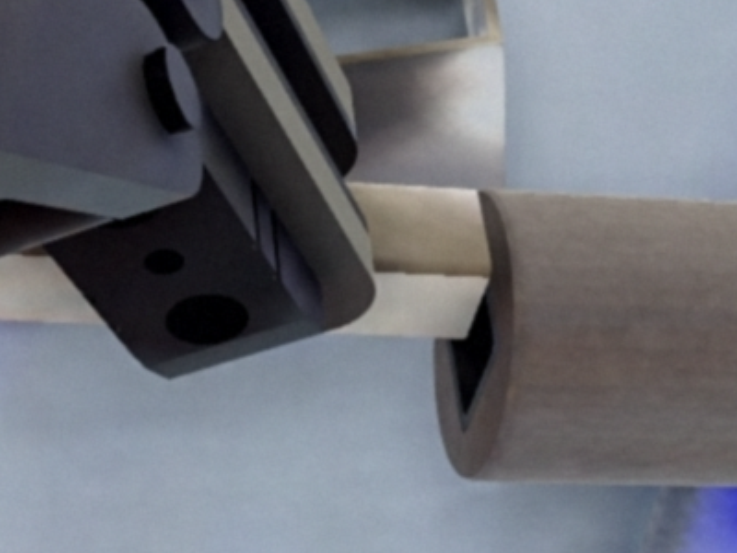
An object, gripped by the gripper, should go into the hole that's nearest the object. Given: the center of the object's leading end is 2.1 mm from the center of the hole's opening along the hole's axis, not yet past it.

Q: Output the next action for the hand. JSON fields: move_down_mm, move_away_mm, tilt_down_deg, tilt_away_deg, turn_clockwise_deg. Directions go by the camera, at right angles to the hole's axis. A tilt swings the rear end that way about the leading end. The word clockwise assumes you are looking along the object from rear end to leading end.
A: {"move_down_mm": 6.5, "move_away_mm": 5.7, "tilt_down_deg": 0, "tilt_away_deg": 1, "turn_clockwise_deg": 0}
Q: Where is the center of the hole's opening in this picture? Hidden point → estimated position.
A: (470, 336)
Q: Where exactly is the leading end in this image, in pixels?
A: (469, 265)
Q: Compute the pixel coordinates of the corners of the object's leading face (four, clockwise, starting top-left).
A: (475, 185), (492, 270), (463, 343), (448, 260)
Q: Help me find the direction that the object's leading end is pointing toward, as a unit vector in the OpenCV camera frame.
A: [0.98, 0.01, 0.22]
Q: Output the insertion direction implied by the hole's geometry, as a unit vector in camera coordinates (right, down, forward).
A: [0.98, 0.00, 0.20]
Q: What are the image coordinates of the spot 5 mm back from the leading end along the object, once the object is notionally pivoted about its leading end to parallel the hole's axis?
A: (416, 262)
